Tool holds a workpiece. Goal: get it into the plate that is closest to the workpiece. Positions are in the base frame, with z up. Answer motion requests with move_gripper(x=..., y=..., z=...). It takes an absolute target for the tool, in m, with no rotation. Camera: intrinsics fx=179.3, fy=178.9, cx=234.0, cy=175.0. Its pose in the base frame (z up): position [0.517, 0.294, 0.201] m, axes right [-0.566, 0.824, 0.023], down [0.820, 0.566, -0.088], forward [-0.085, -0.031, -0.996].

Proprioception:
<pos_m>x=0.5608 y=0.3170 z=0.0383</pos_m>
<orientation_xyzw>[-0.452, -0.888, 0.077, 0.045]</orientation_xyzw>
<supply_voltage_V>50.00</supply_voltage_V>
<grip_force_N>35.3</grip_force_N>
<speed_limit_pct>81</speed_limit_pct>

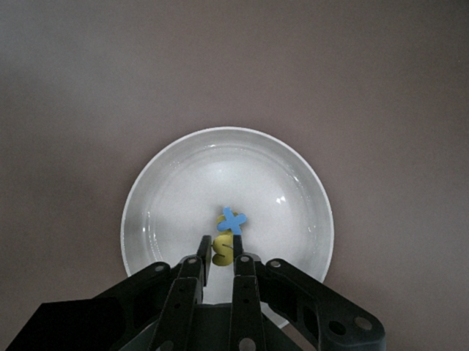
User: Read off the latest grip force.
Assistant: 35.3 N
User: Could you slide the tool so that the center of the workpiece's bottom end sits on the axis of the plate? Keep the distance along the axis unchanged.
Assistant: move_gripper(x=0.5451, y=0.3117, z=0.0383)
